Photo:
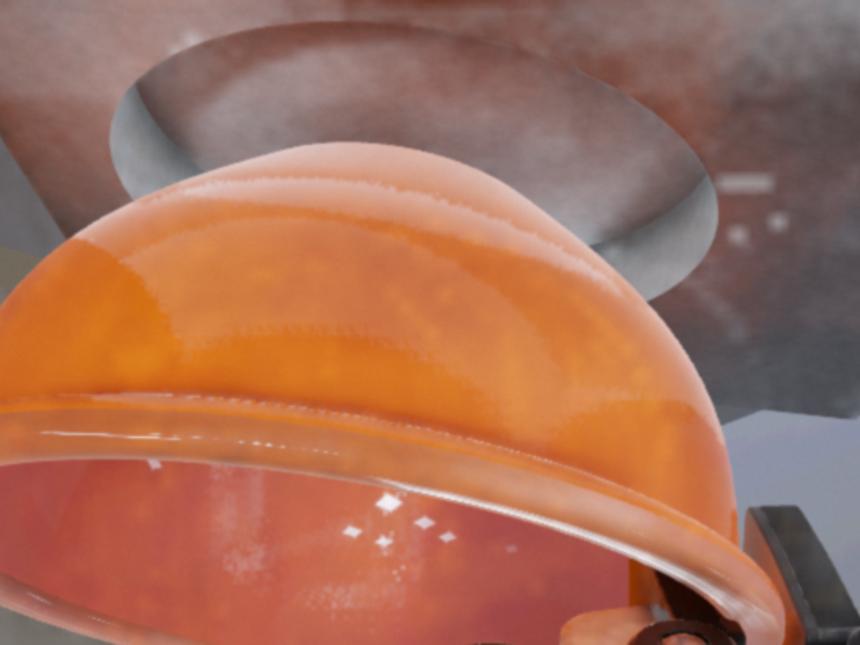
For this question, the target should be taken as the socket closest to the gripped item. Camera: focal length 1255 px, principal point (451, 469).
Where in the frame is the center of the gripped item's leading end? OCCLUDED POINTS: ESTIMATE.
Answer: (391, 243)
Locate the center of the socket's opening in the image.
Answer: (413, 210)
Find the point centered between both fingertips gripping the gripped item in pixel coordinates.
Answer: (709, 571)
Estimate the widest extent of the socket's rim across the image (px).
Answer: 612
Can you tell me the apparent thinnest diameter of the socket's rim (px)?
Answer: 297
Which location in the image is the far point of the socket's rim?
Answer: (395, 324)
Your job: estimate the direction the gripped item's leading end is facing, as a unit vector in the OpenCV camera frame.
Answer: [0.13, -0.93, 0.35]
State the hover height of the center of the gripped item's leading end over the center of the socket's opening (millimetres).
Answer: 1.9
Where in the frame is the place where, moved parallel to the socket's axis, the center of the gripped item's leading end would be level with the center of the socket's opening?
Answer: (393, 230)
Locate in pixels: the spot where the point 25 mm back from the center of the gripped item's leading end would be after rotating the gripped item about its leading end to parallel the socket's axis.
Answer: (366, 412)
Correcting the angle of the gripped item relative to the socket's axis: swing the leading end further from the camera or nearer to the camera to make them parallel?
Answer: Nearer
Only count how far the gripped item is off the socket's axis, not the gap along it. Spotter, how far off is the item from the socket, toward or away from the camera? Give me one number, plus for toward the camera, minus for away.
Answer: -6.8 mm
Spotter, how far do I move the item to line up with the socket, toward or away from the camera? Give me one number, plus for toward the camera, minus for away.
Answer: +6.8 mm
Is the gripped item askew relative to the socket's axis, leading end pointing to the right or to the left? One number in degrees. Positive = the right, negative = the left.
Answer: 1
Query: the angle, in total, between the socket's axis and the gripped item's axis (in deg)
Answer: 4
